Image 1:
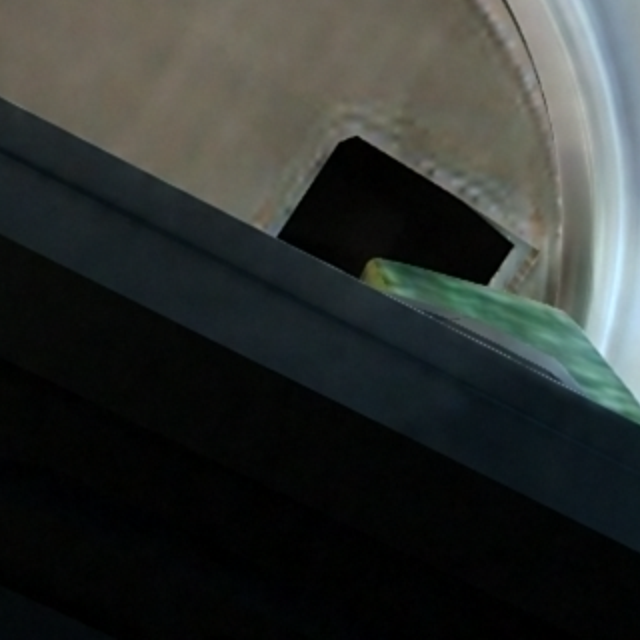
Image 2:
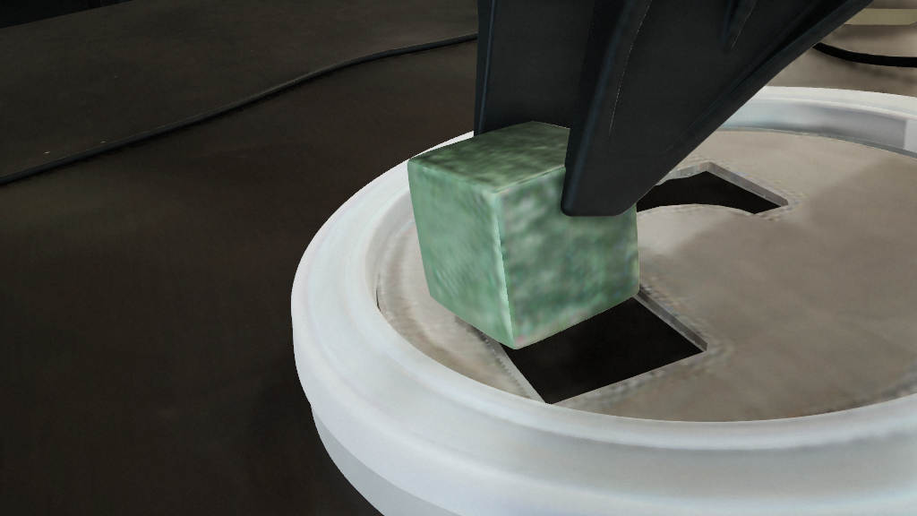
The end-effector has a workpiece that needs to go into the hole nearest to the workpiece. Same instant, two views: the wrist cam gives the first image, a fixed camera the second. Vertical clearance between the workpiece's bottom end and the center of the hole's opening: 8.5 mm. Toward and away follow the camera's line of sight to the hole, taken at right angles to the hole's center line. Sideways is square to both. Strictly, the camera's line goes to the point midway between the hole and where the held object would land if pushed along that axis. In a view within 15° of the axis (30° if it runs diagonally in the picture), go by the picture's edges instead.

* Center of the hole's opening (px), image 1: (374, 303)
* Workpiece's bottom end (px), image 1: (425, 377)
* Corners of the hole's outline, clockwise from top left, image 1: (346, 128), (545, 247), (398, 456), (189, 363)
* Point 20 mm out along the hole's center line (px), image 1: (421, 379)
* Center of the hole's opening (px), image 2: (580, 330)
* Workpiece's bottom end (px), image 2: (531, 297)
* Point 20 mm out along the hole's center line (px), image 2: (571, 238)
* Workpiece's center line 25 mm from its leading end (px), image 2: (516, 173)
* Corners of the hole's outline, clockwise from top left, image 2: (465, 314), (612, 267), (714, 348), (540, 411)
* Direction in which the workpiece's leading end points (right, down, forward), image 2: [0.14, 0.90, 0.40]
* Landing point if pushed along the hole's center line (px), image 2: (536, 334)
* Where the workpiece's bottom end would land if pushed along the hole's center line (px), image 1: (406, 346)
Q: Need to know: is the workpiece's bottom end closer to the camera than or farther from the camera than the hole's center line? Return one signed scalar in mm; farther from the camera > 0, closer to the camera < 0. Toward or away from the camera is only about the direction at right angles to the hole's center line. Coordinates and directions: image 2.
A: 0.0
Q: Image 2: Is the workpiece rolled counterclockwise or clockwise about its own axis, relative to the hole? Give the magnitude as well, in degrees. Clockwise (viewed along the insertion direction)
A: Counterclockwise, 12.7°
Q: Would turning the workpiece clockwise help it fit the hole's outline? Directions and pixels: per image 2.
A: Yes.
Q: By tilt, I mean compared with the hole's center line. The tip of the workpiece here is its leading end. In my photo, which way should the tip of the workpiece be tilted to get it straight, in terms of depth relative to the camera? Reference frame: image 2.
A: Away from the camera
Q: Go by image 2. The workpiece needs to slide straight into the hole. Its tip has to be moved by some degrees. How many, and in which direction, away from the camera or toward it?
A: 3.4 degrees, away from the camera.
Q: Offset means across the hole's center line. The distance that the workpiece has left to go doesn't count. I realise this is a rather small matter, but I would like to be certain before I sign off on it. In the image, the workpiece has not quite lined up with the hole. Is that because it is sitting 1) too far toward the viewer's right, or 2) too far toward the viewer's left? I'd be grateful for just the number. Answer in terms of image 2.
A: 2
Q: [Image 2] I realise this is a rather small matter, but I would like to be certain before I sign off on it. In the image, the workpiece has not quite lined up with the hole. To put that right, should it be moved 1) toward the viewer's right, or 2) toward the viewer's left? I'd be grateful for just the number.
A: 1
